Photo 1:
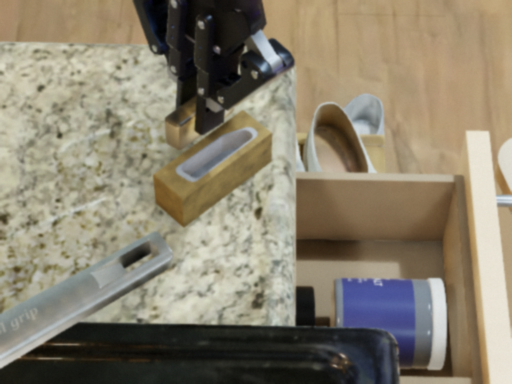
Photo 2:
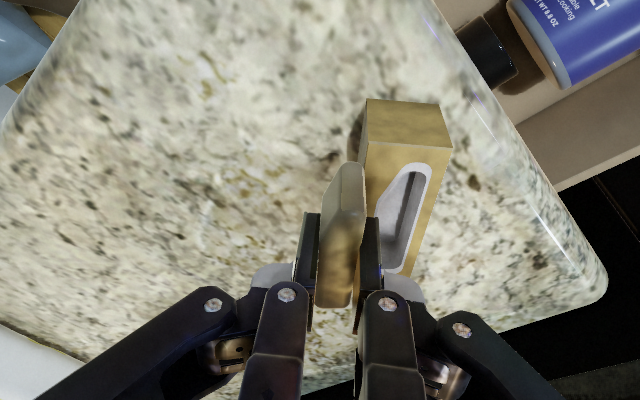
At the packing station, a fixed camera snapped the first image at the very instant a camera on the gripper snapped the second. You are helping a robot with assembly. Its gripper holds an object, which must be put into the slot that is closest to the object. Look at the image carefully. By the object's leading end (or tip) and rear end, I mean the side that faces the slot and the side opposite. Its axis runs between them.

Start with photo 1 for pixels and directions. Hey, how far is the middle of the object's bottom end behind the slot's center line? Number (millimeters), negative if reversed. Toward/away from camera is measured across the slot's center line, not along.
21
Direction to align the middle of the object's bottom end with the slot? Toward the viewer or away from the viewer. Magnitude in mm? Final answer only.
Toward, 21 mm
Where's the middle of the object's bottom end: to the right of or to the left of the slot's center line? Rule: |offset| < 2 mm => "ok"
Left
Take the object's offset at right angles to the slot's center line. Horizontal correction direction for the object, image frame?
right
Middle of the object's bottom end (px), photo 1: (200, 126)
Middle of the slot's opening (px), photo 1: (217, 151)
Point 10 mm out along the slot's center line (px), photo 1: (216, 142)
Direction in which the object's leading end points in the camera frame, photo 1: [0.00, 0.59, 0.80]
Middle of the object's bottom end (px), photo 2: (337, 214)
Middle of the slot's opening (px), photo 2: (392, 226)
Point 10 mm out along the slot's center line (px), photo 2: (394, 244)
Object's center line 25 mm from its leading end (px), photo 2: (335, 264)
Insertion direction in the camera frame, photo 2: [0.07, -0.66, 0.75]
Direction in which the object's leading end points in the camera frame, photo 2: [0.07, -0.66, 0.74]
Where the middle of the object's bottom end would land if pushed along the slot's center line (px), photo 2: (337, 211)
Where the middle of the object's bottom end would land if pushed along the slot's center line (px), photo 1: (200, 128)
